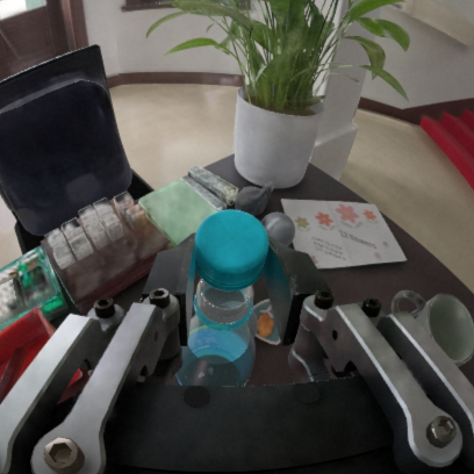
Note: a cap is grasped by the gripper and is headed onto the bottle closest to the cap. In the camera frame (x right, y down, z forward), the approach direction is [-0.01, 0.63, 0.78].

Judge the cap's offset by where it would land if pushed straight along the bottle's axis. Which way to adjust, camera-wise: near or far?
Near.
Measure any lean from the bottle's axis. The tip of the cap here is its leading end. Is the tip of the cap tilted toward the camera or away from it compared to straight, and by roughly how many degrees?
Away from the camera, 9°
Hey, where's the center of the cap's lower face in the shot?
x=229, y=257
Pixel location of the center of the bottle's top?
x=226, y=287
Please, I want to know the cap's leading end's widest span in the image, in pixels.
71
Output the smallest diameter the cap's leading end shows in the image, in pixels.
63
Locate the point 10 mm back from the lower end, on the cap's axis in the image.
x=231, y=246
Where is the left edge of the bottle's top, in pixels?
x=199, y=283
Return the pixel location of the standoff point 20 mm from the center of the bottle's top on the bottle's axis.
x=230, y=261
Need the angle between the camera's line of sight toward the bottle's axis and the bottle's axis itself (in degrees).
30
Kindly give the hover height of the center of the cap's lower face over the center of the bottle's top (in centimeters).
0.7
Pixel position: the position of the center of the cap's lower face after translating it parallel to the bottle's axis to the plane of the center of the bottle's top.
x=228, y=266
